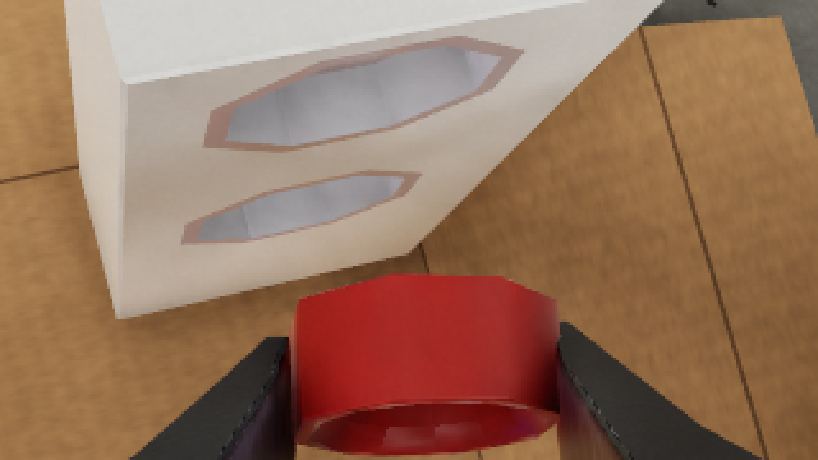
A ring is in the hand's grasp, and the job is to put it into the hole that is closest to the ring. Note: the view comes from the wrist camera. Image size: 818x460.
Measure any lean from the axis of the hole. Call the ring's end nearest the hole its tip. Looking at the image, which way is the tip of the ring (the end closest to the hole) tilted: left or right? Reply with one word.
right

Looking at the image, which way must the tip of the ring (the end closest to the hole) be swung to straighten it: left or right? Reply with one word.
left

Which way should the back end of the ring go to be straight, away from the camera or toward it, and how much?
Away from the camera, 11 degrees.

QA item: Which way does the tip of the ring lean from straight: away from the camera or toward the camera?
The tip leans 11° away from the camera.

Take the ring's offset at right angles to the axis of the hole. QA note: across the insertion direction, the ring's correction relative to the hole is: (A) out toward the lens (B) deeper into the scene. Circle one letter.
A

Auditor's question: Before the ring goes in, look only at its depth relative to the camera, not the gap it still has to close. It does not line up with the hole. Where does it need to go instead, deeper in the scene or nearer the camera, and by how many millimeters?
Nearer the camera, 2.7 mm

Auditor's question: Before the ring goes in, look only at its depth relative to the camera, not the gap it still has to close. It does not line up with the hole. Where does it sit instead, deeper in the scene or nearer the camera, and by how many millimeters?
Deeper in the scene, 2.7 mm
